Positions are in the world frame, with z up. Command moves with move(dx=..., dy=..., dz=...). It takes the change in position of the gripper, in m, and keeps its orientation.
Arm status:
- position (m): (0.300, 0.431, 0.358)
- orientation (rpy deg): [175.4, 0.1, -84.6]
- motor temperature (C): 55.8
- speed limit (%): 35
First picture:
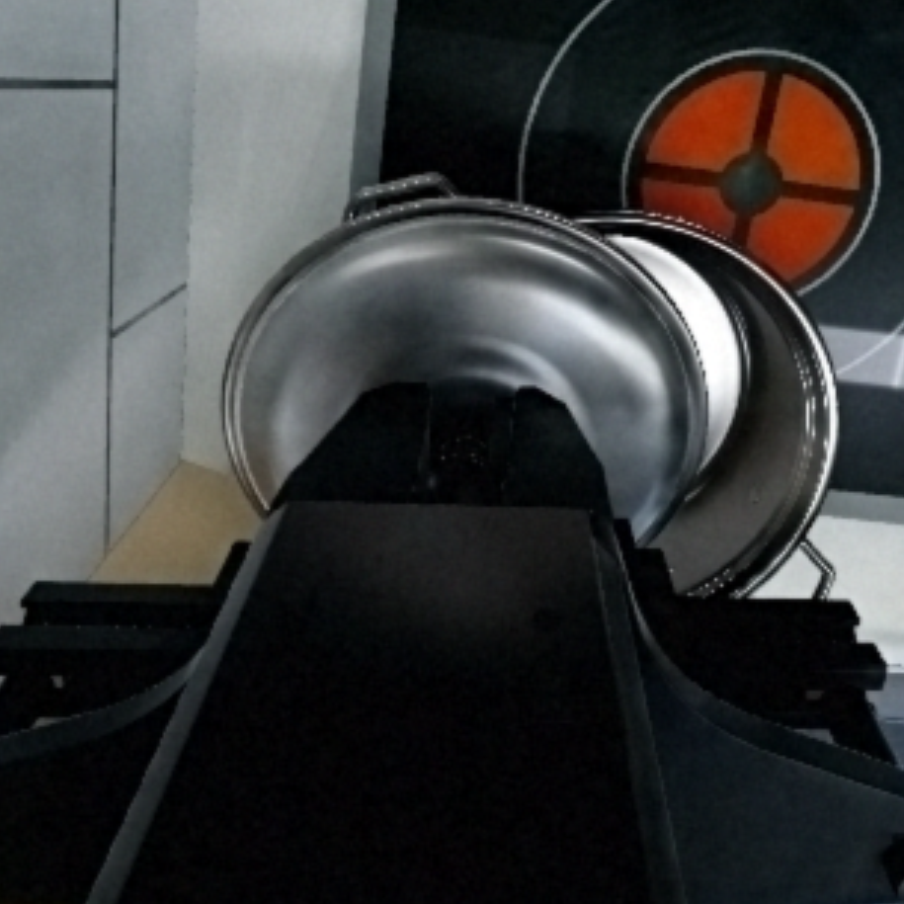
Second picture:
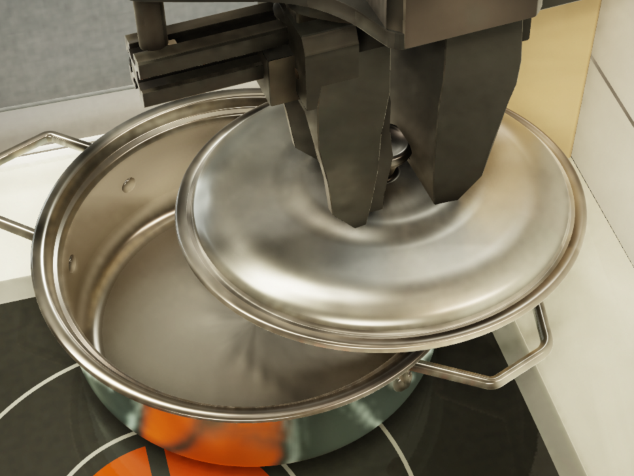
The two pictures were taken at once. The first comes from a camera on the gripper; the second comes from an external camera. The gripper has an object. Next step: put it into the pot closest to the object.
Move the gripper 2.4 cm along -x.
move(dx=-0.024, dy=0.000, dz=0.000)
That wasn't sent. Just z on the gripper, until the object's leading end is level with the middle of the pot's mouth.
move(dx=0.000, dy=0.000, dz=-0.009)
